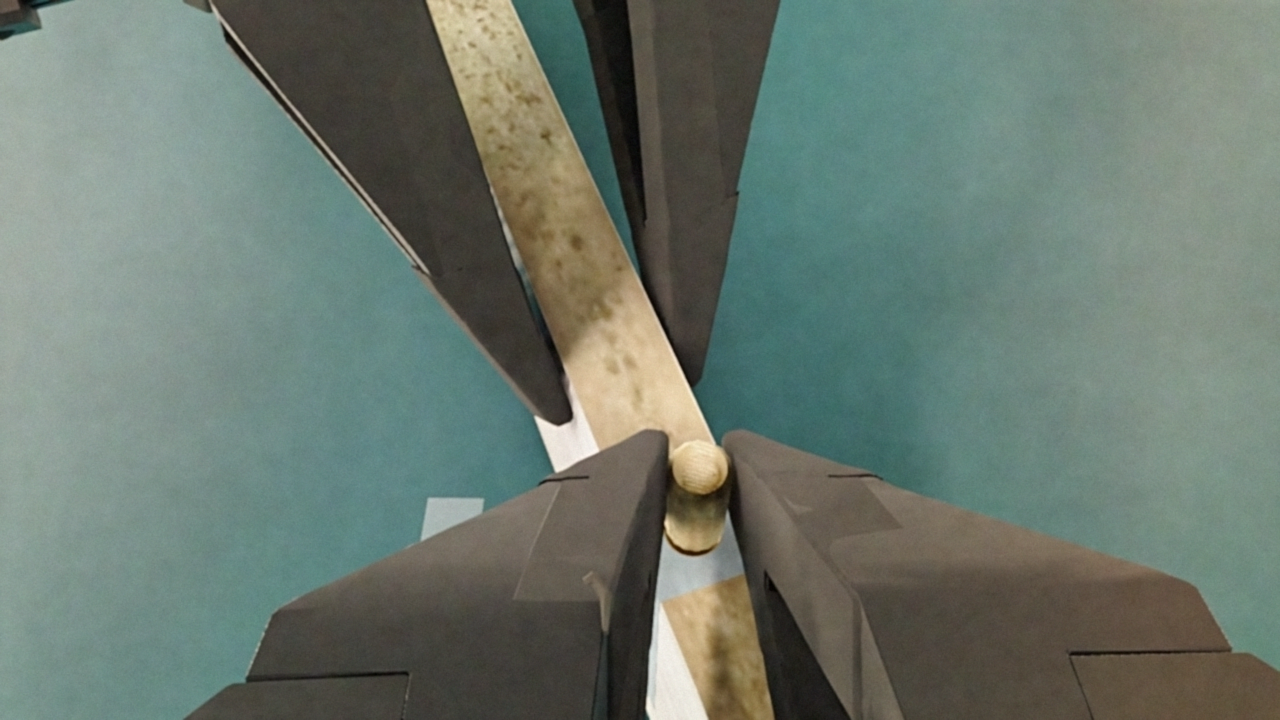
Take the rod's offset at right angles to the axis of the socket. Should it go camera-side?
No.
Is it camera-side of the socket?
Yes.
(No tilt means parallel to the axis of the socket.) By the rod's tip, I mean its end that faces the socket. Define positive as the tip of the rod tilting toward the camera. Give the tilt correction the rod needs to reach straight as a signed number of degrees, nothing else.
12
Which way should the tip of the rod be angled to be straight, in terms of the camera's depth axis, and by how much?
Toward the camera, 12°
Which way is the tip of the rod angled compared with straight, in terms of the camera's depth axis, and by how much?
Away from the camera, 12°
